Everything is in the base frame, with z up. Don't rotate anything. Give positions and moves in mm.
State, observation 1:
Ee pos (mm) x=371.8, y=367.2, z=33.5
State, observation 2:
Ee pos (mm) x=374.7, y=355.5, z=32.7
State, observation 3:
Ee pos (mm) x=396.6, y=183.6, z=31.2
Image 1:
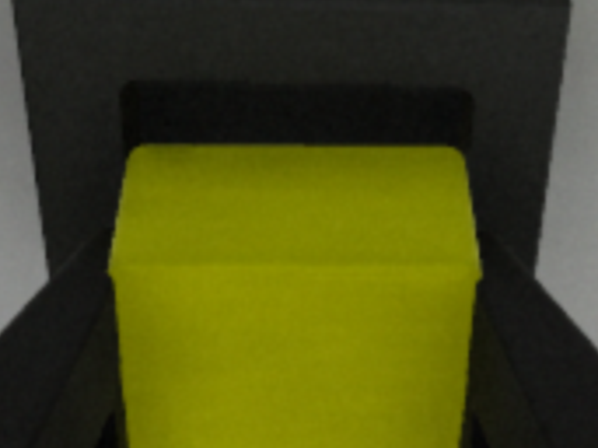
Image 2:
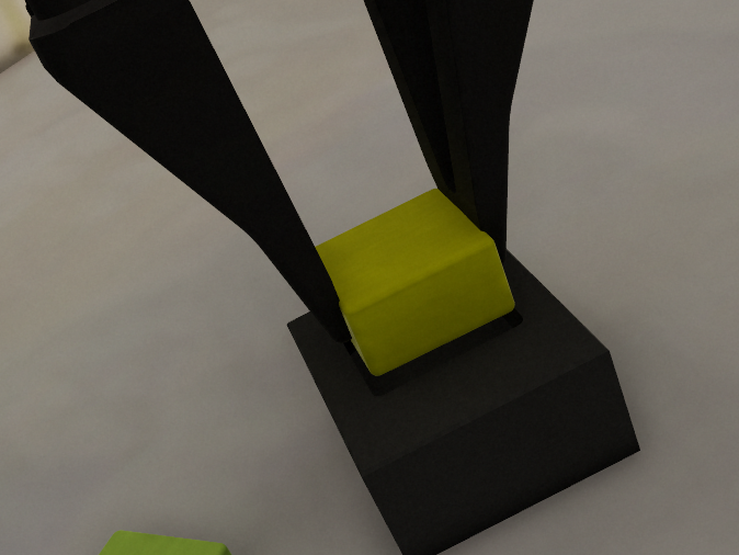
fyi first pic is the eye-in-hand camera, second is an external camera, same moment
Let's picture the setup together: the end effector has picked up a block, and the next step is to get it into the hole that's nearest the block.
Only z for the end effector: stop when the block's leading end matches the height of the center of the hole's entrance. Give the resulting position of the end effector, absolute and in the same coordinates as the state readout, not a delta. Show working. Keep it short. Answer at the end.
Now at x=396.6, y=183.6, z=31.2
Move by x=0.0, y=0.0, z=-3.7
x: 396.6 + 0.0 = 396.6
y: 183.6 + 0.0 = 183.6
z: 31.2 - 3.7 = 27.5
Answer: x=396.6, y=183.6, z=27.5

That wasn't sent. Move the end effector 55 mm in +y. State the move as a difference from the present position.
x=0.0, y=55.0, z=0.0
